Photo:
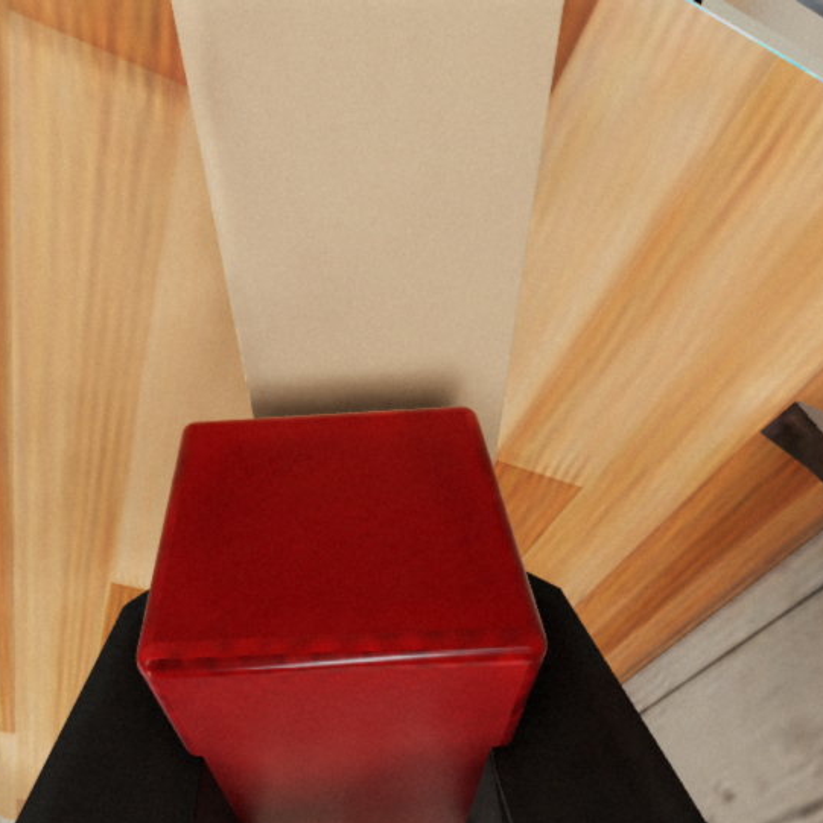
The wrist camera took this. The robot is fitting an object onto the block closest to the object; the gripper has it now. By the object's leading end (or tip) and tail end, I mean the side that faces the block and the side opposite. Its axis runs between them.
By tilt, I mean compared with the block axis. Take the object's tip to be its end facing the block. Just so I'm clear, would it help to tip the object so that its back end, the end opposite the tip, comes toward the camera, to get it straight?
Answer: Yes

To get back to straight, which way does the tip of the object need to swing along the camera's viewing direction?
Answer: Away from the camera

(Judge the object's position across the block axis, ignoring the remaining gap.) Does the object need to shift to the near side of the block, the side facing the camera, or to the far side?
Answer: near

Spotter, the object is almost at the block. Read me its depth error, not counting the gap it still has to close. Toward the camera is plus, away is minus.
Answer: -31.0 mm

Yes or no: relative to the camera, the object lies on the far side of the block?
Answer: Yes

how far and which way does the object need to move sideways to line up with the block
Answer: 6.3 mm right

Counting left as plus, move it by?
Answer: -6.3 mm
